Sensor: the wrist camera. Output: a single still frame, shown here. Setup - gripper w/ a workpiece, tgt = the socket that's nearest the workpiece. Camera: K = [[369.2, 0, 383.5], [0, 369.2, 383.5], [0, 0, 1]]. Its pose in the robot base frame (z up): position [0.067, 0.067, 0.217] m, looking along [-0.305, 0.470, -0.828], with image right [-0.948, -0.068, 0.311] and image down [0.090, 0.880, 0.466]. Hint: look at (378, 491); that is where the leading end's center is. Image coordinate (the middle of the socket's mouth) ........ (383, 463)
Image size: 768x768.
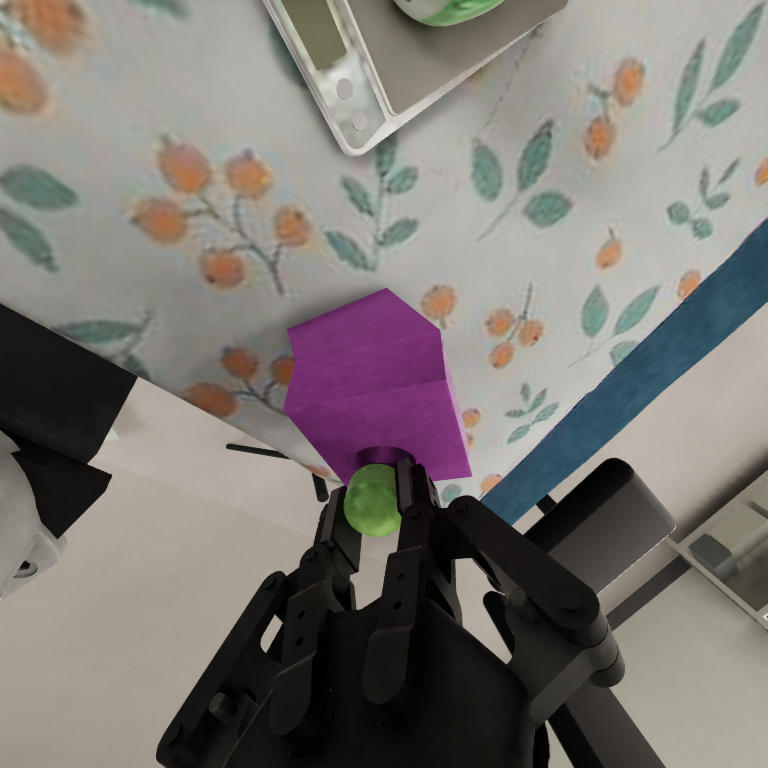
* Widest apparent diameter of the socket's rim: 65 px
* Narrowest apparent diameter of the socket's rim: 33 px
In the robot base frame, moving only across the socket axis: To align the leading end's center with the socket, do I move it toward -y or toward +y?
-y
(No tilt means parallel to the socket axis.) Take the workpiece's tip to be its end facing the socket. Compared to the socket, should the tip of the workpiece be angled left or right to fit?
Left.
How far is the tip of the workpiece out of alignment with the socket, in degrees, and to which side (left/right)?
4 degrees, right
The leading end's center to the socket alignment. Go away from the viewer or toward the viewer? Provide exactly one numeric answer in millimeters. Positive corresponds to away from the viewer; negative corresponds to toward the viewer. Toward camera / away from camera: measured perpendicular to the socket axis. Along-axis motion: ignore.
-4.3
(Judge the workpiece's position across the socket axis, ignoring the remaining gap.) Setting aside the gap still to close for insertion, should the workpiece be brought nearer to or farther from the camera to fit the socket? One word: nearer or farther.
nearer
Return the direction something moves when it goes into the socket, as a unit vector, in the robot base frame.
[-0.29, -0.34, -0.89]
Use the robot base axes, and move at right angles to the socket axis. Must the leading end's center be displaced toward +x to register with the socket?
No
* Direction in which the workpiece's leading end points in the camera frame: [0.08, -0.23, 0.97]
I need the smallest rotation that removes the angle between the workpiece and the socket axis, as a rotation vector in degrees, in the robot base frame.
[-32, -5, 12]
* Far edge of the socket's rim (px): (382, 479)
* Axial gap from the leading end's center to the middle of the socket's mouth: 13.3 mm
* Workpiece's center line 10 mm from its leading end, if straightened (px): (377, 510)
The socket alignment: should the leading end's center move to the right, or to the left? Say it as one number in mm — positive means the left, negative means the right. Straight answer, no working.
-2.3
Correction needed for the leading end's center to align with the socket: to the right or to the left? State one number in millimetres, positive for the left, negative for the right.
-2.3
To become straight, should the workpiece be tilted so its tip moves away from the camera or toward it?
It should be tilted so its tip moves toward the camera.
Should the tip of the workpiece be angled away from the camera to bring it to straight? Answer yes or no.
no
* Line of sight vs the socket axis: 60 deg
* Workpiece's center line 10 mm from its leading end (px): (376, 501)
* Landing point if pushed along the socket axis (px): (379, 467)
